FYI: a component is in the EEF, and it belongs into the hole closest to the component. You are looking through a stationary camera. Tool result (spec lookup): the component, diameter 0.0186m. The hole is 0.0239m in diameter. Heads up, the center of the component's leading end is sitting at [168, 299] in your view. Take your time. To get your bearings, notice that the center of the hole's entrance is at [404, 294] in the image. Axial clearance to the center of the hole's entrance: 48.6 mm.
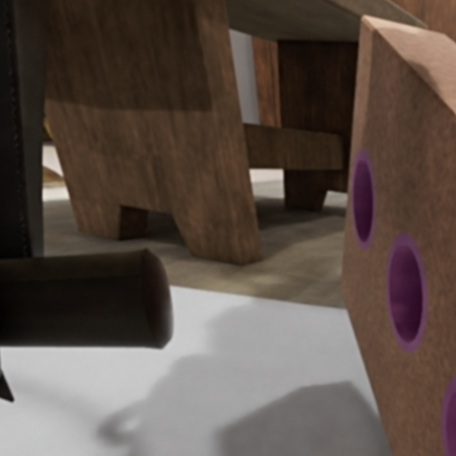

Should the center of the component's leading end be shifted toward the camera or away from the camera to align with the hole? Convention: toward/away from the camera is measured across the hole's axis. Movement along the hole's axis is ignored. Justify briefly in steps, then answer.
Leading end at [168, 299], hole at [404, 294]
Gap along the axis ≈ 48.6 mm
Pushed straight in, it lands at [410, 289]
Its miss has a component of 6.2 px toward the camera
Scale that way ≈ 1.43 px/mm
Offset = 6.2 / 1.43 = 4.3 mm
=> away
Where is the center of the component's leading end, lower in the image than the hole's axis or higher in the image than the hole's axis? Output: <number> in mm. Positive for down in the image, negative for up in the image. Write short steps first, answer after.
Leading end at [168, 299], hole at [404, 294]
Gap along the axis ≈ 48.6 mm
Pushed straight in, it lands at [410, 289]
Its miss has a component of 4.3 px up in the image
Scale that way ≈ 4.21 px/mm
Offset = 4.3 / 4.21 = 1.0 mm
=> -1.0
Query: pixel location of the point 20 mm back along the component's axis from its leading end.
[28, 303]
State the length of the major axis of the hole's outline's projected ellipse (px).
100 px
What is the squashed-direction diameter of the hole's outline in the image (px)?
33 px
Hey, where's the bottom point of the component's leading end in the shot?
[175, 345]
